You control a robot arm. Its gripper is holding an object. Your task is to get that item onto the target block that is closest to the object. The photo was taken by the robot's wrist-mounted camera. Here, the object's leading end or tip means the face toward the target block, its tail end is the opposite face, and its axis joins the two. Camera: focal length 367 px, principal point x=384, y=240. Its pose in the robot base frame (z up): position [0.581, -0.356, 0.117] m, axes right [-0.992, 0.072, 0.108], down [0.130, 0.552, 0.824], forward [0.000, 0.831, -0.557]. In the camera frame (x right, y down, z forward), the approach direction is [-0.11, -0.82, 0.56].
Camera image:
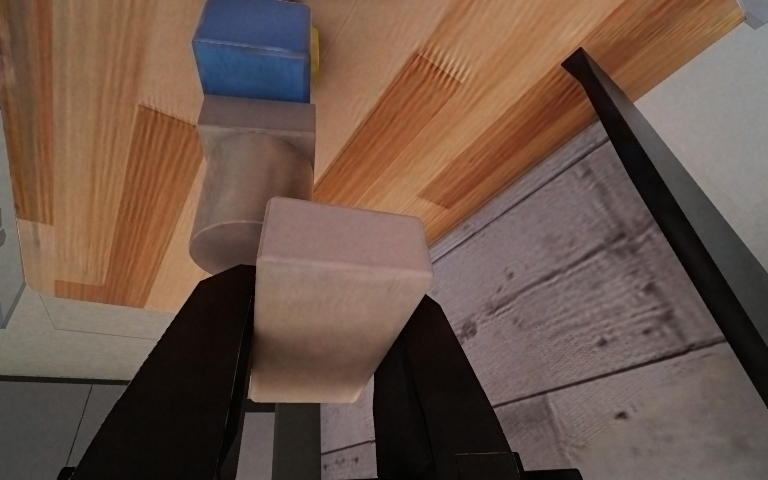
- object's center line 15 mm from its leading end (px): x=322, y=353
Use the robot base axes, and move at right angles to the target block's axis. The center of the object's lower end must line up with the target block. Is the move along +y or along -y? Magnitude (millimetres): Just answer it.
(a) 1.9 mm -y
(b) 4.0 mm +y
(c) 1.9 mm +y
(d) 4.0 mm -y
d
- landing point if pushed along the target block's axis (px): x=323, y=256
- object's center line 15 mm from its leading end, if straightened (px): x=325, y=356
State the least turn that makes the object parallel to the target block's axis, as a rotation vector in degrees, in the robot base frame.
[-7, -1, 0]
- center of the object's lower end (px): x=324, y=294
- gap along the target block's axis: 10.7 mm
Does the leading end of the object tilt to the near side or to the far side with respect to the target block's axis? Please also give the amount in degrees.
far side, 7 deg
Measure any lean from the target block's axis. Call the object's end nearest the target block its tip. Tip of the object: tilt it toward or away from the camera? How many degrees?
Toward, 7°
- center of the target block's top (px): x=253, y=257
